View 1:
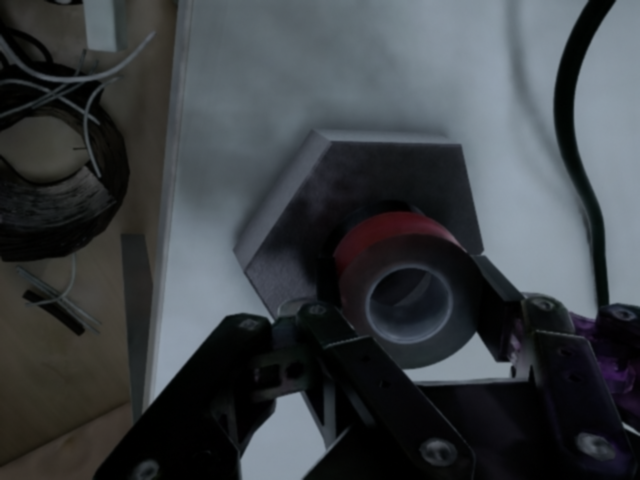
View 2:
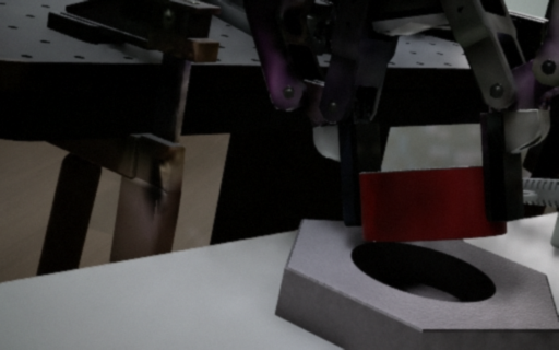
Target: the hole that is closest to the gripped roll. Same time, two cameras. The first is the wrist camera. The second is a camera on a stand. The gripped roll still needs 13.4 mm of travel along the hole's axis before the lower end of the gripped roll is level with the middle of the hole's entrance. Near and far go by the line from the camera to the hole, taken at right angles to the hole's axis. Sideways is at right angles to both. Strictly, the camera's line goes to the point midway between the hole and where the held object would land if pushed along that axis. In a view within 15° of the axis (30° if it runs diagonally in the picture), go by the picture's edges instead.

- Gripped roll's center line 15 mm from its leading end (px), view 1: [404, 291]
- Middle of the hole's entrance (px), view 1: [378, 260]
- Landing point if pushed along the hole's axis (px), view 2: [426, 270]

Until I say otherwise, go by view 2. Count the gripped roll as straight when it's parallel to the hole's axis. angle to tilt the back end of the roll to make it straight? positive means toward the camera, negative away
+14°

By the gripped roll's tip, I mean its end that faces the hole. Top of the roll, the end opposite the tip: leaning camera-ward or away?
Away
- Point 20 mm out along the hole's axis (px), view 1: [403, 285]
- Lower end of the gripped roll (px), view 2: [434, 236]
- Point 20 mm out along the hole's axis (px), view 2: [436, 219]
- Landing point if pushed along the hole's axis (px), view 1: [380, 258]
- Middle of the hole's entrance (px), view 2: [423, 270]
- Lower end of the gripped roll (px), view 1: [396, 274]
